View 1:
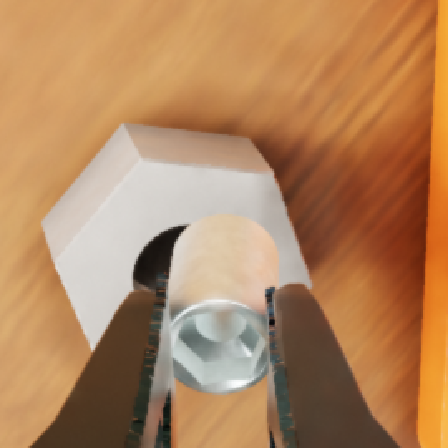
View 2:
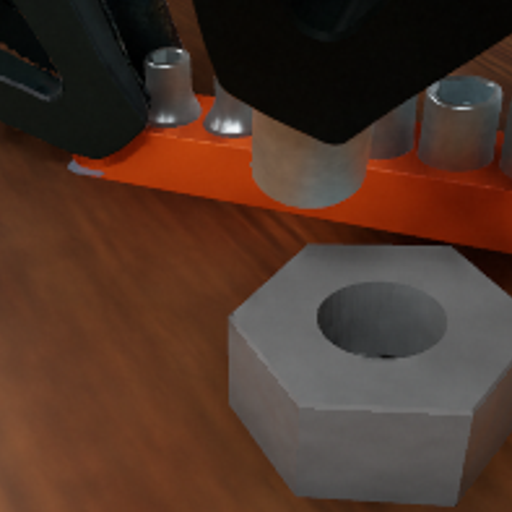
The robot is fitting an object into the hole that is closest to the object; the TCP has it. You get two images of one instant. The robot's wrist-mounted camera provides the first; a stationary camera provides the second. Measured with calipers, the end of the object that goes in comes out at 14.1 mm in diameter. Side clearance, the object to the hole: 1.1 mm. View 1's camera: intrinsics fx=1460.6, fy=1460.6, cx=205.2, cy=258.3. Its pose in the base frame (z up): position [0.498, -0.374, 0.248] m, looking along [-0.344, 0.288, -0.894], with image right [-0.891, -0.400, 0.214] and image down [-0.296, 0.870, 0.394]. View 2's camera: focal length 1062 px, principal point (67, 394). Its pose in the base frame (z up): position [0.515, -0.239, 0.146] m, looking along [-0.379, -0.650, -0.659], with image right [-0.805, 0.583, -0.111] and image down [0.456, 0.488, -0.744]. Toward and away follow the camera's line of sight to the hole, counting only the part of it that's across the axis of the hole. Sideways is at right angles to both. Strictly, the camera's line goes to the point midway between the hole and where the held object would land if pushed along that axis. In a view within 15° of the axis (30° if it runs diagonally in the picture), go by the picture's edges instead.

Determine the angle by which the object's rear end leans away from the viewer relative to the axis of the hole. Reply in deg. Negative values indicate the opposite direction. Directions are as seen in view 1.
2
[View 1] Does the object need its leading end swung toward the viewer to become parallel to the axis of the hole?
no
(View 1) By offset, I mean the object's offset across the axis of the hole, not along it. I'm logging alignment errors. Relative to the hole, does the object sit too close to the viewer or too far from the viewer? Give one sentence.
It sits too close to the viewer.
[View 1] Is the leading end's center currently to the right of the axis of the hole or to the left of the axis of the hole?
right
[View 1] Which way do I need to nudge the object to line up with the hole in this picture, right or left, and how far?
Left, 5.8 mm
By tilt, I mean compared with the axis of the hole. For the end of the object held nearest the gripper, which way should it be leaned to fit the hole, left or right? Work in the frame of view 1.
right
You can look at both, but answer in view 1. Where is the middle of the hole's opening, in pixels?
(187, 276)
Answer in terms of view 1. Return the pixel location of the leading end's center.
(225, 257)
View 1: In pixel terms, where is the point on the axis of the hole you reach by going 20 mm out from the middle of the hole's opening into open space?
(218, 337)
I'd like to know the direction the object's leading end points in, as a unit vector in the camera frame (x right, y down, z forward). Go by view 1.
[0.04, -0.53, 0.84]
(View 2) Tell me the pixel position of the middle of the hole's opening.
(381, 318)
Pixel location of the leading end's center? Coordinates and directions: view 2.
(307, 168)
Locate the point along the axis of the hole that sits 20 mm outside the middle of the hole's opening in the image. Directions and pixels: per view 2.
(395, 181)
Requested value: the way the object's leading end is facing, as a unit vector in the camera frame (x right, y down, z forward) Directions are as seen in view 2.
[0.10, 0.52, 0.85]
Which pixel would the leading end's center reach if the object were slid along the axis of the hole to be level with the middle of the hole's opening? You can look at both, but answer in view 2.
(302, 294)
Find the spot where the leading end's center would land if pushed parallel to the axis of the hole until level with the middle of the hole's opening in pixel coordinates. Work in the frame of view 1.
(194, 204)
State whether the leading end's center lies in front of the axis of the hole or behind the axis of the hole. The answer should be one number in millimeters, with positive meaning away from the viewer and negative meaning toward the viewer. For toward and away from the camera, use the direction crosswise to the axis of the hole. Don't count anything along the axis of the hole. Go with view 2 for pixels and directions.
4.3
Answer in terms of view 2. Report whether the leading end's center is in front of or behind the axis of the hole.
behind
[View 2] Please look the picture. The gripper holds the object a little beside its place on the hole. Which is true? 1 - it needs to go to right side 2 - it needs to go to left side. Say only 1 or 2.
1
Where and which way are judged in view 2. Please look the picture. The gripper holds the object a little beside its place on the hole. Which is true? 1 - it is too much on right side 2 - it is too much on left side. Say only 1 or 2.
2
